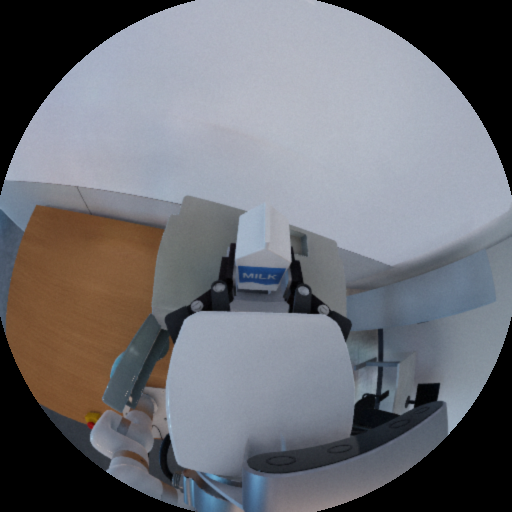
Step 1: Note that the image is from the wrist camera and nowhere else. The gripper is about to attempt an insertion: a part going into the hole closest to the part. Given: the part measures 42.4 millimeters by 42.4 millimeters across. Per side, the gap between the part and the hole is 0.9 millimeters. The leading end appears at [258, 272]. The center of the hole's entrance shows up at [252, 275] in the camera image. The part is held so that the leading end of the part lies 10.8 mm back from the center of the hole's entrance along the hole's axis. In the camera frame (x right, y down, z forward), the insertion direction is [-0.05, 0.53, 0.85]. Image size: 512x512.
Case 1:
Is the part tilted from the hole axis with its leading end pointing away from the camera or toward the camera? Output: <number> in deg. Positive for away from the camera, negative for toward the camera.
4
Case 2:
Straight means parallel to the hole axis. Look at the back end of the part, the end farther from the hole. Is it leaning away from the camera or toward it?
Toward it
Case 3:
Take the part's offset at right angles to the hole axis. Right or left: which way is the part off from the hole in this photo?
It's off to the right.
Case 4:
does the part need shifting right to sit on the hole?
no
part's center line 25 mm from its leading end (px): [259, 263]
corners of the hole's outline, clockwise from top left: [235, 258], [271, 261], [270, 294], [232, 291]
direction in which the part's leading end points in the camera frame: [-0.05, 0.46, 0.88]
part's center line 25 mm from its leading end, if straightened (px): [259, 261]
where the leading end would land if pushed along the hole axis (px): [257, 276]
